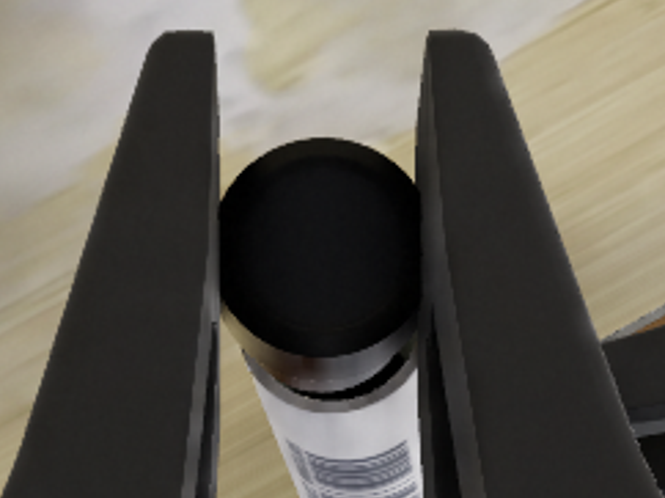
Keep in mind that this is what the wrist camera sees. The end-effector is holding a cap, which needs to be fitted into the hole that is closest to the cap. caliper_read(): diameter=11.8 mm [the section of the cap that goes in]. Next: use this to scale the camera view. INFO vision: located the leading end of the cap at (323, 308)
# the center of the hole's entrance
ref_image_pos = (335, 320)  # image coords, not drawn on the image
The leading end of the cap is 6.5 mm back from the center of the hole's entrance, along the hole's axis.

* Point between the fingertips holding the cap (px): (319, 75)
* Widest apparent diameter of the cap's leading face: 171 px
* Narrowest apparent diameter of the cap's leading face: 167 px
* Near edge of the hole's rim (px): (357, 397)
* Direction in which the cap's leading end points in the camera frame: [-0.11, 0.24, 0.96]
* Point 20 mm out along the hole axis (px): (305, 211)
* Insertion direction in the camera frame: [0.00, 0.43, 0.90]
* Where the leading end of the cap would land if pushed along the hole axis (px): (332, 340)

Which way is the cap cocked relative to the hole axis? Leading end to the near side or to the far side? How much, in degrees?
Far side, 13 deg

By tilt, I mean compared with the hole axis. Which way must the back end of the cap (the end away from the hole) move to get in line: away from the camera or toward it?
Away from the camera

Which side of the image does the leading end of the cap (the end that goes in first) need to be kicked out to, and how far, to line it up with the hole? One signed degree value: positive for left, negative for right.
-3°

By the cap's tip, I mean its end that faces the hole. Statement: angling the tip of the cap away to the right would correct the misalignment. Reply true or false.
true

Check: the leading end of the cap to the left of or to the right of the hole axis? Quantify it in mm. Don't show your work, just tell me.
Left, 0.6 mm

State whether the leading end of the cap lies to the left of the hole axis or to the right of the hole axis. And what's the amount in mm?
Left, 0.6 mm

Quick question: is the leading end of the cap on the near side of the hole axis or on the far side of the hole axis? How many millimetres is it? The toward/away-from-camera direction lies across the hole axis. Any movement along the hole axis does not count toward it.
Near side, 1.4 mm

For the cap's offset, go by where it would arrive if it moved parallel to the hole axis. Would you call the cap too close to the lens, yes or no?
Yes
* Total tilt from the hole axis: 13 deg
